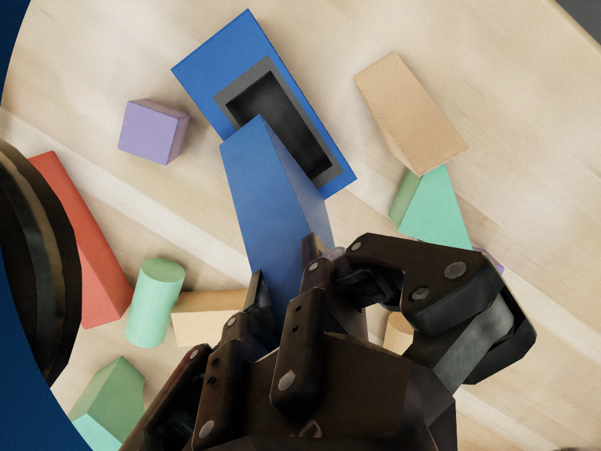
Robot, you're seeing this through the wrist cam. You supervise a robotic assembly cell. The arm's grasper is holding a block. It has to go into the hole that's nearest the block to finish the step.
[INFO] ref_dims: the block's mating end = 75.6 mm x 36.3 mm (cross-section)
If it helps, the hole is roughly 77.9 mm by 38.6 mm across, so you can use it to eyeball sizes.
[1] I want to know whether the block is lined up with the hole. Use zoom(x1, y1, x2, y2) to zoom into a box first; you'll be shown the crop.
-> zoom(60, 30, 390, 360)
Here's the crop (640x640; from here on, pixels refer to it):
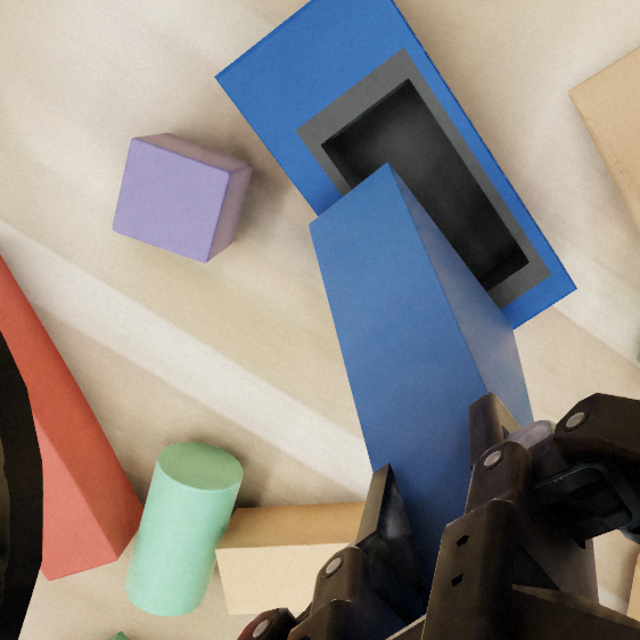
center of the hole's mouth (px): [428, 205]
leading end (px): [413, 276]
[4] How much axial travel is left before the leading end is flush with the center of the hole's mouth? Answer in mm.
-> Unclear when looking along the axis: probably 0 to 23 mm. A look from the side would help.
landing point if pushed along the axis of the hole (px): [414, 272]
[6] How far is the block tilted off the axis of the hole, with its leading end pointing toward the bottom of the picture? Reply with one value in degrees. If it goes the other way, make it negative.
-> -3.1
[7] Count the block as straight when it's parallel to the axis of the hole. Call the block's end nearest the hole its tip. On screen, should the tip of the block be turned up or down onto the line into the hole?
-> down
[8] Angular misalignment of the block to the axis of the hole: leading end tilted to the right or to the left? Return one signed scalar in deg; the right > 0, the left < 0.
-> -1.5
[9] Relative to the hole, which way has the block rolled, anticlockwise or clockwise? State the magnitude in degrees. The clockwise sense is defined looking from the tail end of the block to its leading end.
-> anticlockwise, 2.0°
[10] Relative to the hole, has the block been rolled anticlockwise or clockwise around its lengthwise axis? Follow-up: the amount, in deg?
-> anticlockwise, 2.0°
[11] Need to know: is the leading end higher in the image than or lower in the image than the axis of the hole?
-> lower
